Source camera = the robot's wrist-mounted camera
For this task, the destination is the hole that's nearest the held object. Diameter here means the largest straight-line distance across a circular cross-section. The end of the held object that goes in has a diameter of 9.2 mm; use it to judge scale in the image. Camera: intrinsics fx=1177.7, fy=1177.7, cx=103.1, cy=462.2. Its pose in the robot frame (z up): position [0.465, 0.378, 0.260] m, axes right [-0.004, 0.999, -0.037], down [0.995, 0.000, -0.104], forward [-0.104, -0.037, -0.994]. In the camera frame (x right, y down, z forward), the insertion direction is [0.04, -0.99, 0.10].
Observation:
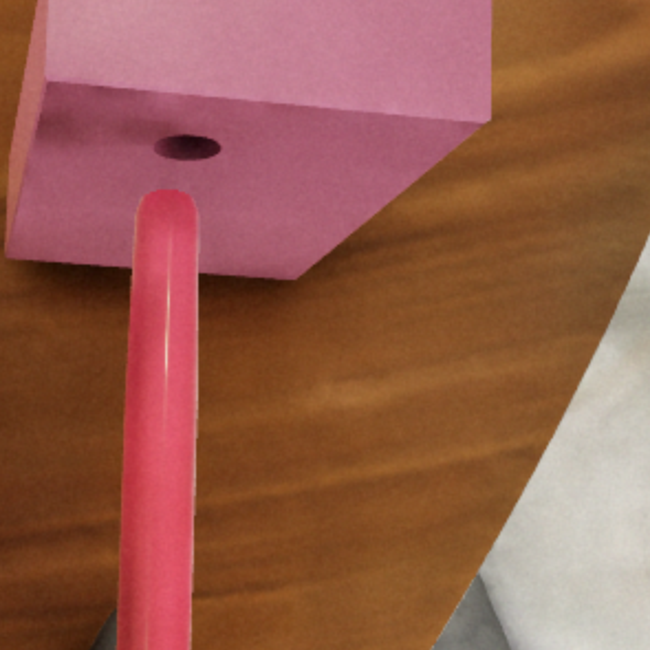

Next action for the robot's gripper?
Swing the held object's back end 10 degrees further from the camera, pivoting on its leading end. Shift the held object 3 mm to the right and 9 mm further from the camera. Then push it straight in.
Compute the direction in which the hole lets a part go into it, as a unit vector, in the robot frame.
[-1.00, 0.03, 0.00]
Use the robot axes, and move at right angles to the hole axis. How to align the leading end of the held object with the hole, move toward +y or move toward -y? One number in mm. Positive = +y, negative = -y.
3
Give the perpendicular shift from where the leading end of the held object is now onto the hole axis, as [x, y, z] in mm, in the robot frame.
[0.1, 2.7, -8.8]
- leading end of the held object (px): (167, 196)
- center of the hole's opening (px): (186, 148)
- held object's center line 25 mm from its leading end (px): (162, 362)
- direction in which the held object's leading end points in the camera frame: [0.04, -0.96, 0.27]
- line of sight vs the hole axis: 69 degrees
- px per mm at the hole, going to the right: 6.7
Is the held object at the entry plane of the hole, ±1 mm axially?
no
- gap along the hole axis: 10 mm
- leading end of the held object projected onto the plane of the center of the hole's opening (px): (170, 125)
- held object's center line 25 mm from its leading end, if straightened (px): (161, 370)
